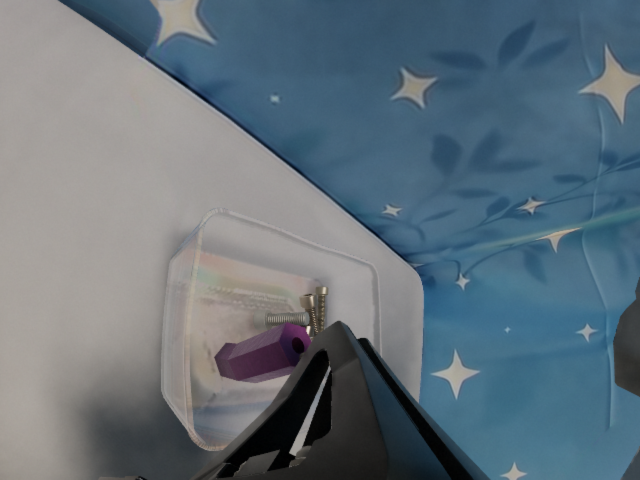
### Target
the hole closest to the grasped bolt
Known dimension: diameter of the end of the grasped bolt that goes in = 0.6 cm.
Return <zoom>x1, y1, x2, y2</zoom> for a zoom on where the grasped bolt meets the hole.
<zoom>250, 310, 350, 410</zoom>
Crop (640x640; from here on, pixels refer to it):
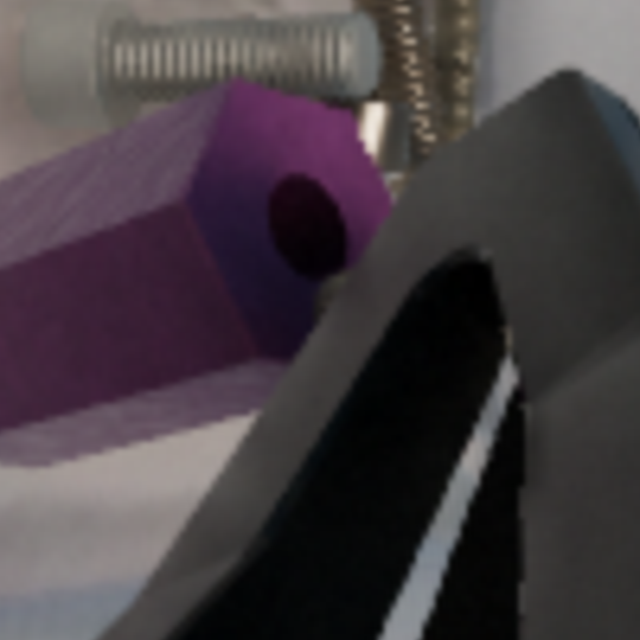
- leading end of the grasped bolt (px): (341, 316)
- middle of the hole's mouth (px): (308, 228)
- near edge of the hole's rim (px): (272, 239)
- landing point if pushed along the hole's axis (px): (315, 325)
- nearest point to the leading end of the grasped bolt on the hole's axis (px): (334, 218)
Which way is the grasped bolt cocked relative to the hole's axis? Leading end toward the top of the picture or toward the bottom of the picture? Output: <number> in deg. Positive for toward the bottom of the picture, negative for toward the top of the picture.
-1.8
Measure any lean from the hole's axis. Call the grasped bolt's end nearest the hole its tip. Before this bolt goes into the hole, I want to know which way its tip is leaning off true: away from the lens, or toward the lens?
Away from the lens
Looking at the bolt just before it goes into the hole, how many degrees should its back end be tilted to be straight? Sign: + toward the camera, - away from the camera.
-10.4°
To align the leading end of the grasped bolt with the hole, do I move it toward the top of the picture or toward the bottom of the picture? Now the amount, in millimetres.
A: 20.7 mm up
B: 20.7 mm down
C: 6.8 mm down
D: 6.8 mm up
D
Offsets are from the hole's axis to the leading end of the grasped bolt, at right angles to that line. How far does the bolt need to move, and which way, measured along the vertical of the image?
6.8 mm toward the top
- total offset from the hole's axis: 7.4 mm
